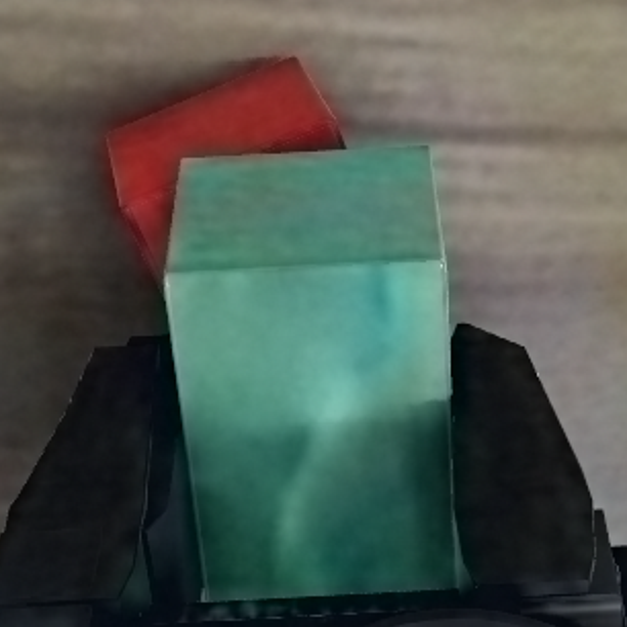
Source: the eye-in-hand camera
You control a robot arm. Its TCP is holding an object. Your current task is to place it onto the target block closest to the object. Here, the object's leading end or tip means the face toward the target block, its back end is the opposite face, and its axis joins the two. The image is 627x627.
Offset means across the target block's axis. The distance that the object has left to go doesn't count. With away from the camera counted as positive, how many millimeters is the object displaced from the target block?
-2.7 mm

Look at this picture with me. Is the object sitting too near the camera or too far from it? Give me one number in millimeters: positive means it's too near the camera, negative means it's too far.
+2.7 mm

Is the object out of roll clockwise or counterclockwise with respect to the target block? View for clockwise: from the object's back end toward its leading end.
Clockwise

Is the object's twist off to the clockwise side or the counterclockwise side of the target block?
clockwise

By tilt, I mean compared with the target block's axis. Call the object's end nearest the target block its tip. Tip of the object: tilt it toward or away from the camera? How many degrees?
Away, 2°

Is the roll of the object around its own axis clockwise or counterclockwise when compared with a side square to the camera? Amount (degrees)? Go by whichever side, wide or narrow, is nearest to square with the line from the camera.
4 degrees counterclockwise

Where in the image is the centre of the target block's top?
(312,353)

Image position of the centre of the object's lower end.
(322,359)

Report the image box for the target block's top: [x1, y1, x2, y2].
[117, 114, 484, 568]

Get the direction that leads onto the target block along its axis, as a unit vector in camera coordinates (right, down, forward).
[-0.21, -0.37, 0.90]

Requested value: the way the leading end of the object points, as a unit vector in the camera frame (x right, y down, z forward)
[-0.03, -0.48, 0.88]

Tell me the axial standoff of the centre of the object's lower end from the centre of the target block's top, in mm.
7.7

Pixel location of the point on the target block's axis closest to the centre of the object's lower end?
(322,379)

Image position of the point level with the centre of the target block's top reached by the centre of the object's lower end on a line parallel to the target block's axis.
(311,334)

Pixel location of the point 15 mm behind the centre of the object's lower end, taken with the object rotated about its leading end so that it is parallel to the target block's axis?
(344,413)
